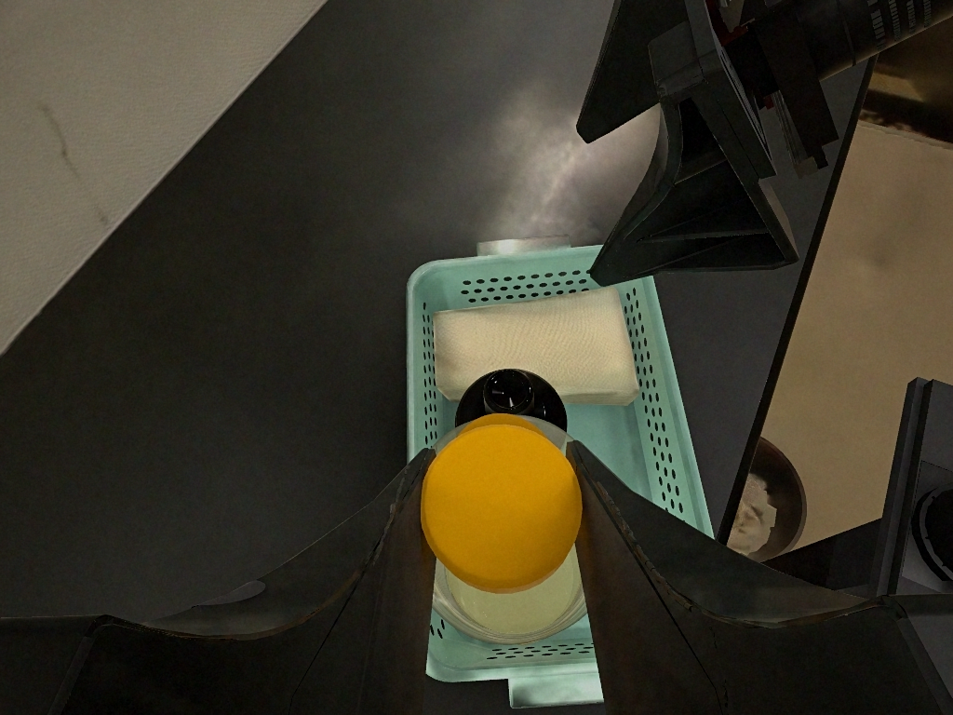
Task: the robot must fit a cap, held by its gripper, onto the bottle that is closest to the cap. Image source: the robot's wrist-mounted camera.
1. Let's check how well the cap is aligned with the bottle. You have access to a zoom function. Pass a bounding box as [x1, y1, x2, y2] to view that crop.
[290, 230, 770, 710]
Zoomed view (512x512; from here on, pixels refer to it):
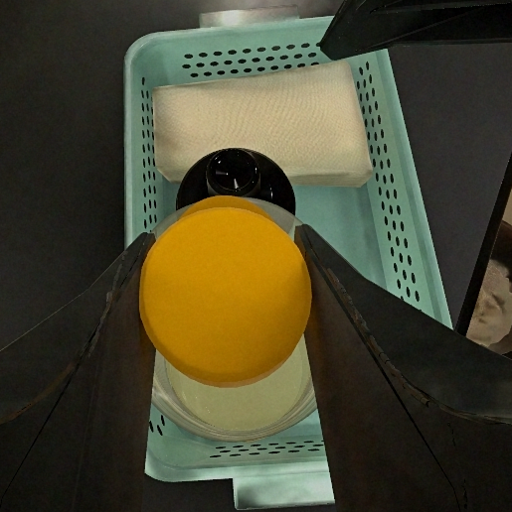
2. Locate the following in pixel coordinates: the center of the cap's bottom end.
(226, 303)
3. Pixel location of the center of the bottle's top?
(223, 245)
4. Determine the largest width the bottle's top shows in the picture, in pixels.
111
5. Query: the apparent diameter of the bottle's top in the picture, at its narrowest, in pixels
107
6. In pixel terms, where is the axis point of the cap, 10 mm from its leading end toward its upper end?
(224, 293)
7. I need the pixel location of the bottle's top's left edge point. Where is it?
(168, 247)
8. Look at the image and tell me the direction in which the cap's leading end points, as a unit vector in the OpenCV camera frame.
[0.07, 0.44, 0.90]
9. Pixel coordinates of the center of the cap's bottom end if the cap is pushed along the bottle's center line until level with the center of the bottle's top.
(229, 319)
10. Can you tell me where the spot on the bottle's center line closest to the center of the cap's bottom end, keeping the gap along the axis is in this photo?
(220, 222)
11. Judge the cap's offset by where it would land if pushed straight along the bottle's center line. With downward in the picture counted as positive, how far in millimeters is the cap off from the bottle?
+17.6 mm
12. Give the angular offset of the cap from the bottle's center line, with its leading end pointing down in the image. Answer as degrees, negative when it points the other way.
-1
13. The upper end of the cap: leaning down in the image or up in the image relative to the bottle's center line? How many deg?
1° down
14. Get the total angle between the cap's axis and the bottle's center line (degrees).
1
